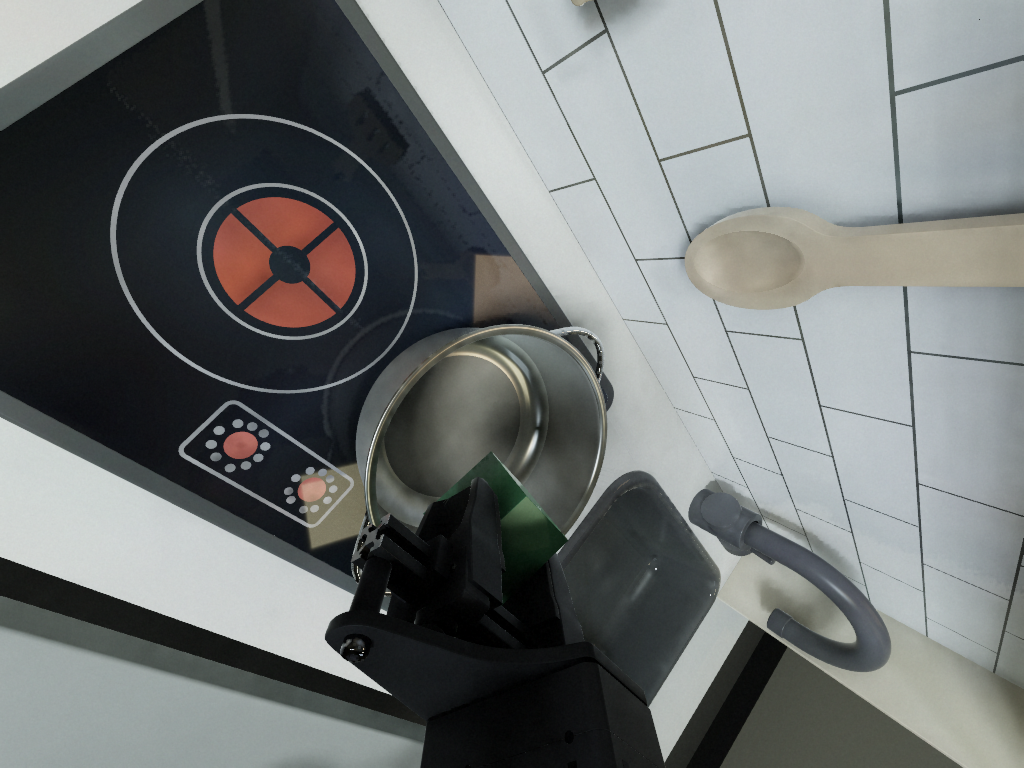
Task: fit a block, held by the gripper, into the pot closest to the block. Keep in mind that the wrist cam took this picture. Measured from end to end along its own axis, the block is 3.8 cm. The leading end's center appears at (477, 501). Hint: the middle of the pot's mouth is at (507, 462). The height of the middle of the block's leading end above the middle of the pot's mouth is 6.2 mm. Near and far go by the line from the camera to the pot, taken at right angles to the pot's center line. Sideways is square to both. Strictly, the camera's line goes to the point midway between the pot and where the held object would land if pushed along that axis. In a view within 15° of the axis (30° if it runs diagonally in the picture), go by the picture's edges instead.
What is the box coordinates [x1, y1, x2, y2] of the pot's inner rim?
[373, 332, 602, 582]
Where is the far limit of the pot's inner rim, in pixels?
(572, 521)
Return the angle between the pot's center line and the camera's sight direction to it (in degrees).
39.3°
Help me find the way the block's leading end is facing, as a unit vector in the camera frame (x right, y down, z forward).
[-0.35, -0.23, 0.91]
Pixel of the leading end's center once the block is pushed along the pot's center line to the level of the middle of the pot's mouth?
(470, 494)
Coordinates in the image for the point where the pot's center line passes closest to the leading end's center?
(514, 467)
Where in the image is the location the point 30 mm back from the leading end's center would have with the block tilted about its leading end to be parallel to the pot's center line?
(516, 538)
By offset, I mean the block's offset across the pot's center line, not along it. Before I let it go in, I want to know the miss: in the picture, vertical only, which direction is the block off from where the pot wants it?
Down
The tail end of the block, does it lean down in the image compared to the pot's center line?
yes
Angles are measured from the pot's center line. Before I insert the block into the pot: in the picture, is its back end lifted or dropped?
Dropped
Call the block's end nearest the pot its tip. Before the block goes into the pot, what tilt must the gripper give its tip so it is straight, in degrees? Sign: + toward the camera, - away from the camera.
+7.9°
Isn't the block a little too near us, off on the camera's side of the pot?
Yes
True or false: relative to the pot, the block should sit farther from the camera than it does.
True
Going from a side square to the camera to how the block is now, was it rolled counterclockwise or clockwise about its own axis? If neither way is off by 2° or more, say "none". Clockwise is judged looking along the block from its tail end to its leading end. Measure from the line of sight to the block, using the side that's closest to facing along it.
counterclockwise
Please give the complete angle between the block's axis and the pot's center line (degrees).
11.5°
